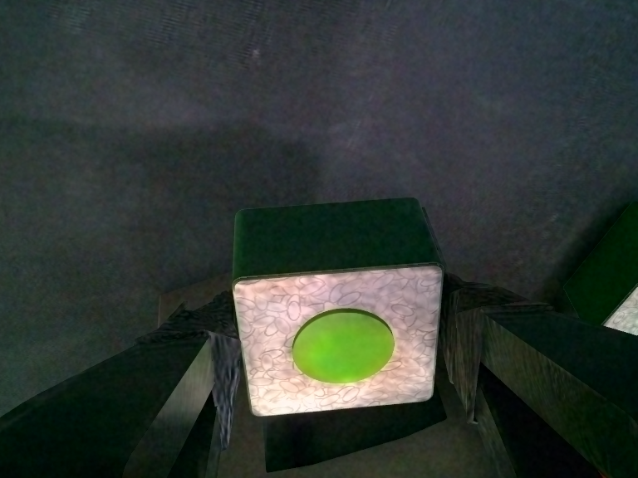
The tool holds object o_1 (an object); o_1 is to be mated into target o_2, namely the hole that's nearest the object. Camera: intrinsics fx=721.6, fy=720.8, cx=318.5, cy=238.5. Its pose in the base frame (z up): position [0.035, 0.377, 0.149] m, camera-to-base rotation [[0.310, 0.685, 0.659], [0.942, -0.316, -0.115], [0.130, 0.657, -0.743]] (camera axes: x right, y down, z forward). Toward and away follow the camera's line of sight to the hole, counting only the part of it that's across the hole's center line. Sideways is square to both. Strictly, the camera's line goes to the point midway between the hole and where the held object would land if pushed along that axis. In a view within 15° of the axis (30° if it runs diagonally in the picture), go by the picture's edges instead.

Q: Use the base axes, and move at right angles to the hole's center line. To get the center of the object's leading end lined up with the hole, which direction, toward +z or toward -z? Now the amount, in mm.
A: 1 mm +z

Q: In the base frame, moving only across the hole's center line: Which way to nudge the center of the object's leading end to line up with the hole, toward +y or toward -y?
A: -y

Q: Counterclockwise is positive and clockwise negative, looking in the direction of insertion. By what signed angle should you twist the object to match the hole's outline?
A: +2°

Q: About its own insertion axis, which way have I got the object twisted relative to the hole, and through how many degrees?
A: Clockwise, through 2 degrees.

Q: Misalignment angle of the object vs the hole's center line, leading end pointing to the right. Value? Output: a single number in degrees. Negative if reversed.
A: -17

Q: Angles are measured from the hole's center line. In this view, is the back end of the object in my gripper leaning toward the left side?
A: No

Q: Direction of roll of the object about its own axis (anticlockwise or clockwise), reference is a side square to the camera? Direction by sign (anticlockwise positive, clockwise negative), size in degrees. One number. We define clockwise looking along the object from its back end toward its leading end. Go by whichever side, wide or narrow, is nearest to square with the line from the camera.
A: 4

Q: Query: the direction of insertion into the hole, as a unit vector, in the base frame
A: [1.00, 0.00, 0.00]

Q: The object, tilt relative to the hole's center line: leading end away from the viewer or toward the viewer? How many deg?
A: 0 deg

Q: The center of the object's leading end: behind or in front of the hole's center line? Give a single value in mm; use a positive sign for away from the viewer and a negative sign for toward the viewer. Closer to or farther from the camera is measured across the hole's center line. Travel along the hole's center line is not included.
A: 1

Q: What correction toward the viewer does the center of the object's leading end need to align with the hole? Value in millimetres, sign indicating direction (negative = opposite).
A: 1

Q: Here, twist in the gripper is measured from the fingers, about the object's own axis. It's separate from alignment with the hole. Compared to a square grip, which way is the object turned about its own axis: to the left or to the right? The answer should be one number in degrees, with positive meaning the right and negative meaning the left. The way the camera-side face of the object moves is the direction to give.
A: 1

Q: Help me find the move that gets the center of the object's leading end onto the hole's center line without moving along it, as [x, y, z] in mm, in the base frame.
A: [0.0, -0.9, 1.4]

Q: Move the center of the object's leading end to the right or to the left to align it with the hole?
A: Left

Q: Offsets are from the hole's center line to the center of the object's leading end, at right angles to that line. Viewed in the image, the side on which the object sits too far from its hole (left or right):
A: Right

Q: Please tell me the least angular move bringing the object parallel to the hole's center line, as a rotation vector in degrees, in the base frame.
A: [0, 4, 17]
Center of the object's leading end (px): [337, 370]
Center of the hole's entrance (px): [346, 400]
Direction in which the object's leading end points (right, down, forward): [0.04, 0.79, 0.61]
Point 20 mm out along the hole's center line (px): [319, 348]
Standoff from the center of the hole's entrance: 9 mm
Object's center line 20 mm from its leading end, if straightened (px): [307, 313]
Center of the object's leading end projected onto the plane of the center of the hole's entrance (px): [349, 394]
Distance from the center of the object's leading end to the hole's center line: 2 mm
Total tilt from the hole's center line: 17 deg
